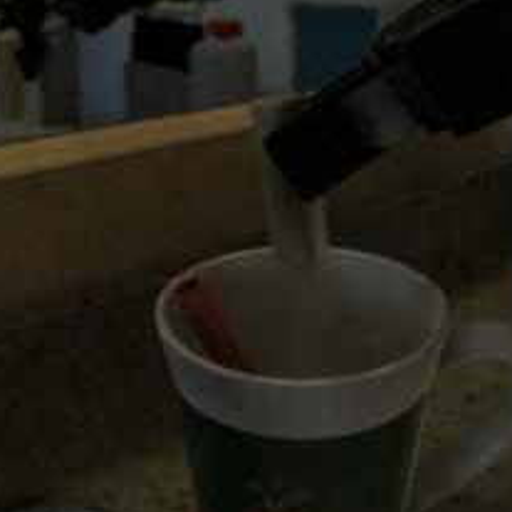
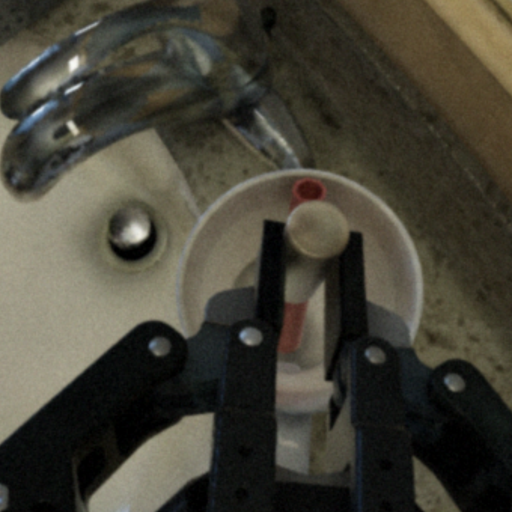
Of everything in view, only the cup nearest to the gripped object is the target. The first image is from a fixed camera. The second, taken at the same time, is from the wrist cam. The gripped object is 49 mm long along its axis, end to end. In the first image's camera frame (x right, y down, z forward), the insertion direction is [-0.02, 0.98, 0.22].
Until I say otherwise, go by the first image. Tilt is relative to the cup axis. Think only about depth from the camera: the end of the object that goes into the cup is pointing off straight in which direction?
Toward the camera
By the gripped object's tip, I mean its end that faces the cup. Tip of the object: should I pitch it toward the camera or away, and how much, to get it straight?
Away, 4°
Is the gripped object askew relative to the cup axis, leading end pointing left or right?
right
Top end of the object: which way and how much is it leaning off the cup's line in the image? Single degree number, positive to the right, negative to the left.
-9°
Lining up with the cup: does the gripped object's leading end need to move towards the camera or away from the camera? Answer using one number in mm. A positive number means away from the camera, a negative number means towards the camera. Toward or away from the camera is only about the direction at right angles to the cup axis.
4.0
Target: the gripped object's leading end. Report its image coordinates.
(302, 257)
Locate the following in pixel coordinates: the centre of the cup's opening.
(302, 302)
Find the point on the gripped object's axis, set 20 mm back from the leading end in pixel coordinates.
(292, 193)
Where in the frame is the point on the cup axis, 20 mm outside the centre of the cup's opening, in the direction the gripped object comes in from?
(303, 244)
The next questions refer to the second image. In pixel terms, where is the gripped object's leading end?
(293, 280)
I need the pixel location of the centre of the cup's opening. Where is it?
(301, 288)
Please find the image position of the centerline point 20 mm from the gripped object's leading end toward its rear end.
(302, 262)
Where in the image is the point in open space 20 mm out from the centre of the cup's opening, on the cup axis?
(305, 280)
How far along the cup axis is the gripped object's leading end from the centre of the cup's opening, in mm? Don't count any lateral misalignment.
17.5 mm
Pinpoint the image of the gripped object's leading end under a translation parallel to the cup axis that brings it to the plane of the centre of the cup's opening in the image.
(291, 286)
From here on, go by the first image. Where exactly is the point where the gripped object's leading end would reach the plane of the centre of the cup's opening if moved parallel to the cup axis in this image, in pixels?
(302, 308)
